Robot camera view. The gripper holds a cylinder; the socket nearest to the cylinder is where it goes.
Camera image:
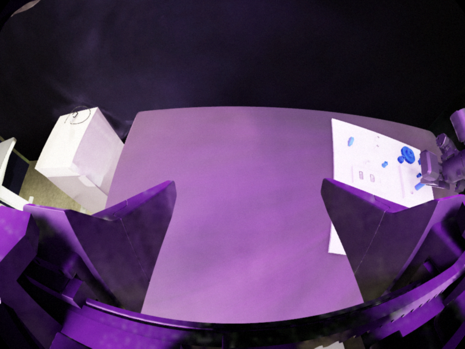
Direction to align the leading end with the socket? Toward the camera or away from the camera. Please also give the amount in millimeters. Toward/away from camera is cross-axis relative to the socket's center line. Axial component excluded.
Hard to tell from this view: somewhere between 4 mm toward and 18 mm away. I'd look again from closer, or from another side.
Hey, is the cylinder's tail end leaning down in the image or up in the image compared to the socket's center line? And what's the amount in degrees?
Unclear from this view: probably between 23° up and 6° down. I'd look again from closer, or from another side.
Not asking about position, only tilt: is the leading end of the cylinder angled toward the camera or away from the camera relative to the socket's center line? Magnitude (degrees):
Can't tell exactly from this view: somewhere between 46° toward and 4° away. I'd look again from closer, or from another side.
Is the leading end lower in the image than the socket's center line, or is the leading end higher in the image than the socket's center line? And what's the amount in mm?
Can't tell exactly from this view: probably between 6 mm higher and 7 mm lower. I'd look again from closer, or from another side.
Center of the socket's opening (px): (411,191)
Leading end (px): (416,188)
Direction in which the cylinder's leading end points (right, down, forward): [0.00, 0.51, 0.86]
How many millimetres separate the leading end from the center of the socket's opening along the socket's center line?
Hard to tell at this size: roughly 0 to 30 mm. A closer look would settle it.
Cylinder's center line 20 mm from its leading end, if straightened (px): (420,185)
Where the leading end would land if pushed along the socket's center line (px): (411,191)
